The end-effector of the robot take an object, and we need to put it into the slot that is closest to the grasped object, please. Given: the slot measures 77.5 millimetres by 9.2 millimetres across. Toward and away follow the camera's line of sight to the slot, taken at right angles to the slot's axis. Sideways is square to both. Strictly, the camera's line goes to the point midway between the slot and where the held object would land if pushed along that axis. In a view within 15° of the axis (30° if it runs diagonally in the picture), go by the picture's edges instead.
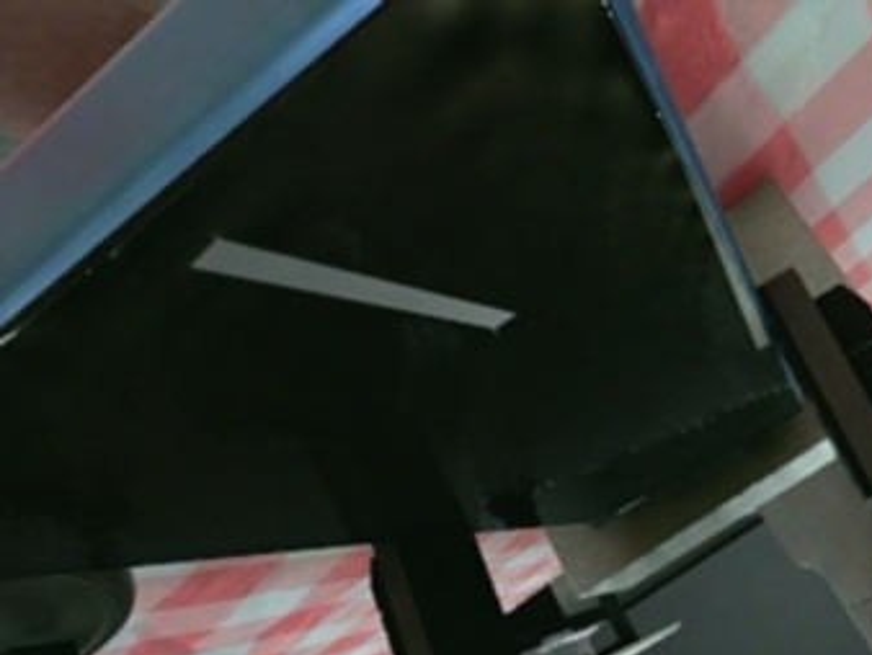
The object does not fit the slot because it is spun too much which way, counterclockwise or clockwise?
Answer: clockwise

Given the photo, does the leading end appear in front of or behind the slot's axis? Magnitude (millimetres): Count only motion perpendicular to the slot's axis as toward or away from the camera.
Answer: 3.5 mm in front

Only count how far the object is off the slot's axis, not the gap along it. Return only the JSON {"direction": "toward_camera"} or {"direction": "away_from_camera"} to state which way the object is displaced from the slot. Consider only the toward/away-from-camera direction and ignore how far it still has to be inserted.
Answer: {"direction": "toward_camera"}

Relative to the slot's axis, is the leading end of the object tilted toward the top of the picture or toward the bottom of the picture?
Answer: Up

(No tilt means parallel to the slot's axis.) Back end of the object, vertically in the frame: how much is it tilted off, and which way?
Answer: 3°, down

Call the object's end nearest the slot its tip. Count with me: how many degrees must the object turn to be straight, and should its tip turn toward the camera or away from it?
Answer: 4 degrees, toward the camera.

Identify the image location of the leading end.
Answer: (692, 459)

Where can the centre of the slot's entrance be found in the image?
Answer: (683, 457)

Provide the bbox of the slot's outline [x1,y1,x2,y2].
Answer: [581, 374, 796, 533]

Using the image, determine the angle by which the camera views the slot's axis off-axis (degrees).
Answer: 19

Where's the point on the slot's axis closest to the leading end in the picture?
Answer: (682, 456)

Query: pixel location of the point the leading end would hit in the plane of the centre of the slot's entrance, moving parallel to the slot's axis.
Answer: (693, 459)
